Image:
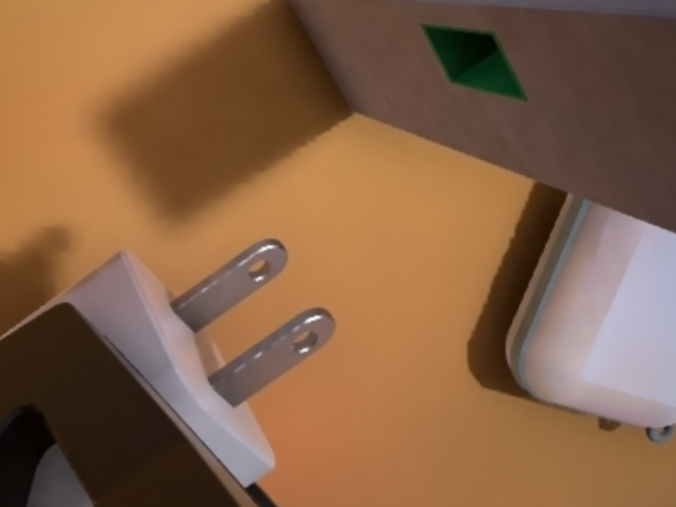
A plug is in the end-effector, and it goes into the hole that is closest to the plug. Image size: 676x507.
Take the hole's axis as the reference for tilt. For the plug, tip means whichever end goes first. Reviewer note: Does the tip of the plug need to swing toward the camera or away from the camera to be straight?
The tip needs to swing 7.3° away from the camera.
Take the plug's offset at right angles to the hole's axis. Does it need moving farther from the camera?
Yes.
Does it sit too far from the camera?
No.
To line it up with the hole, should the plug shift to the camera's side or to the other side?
the other side
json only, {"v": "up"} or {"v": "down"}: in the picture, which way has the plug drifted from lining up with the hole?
{"v": "down"}
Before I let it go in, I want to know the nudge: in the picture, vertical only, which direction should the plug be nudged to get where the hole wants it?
Up
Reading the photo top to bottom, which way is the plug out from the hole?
Toward the bottom
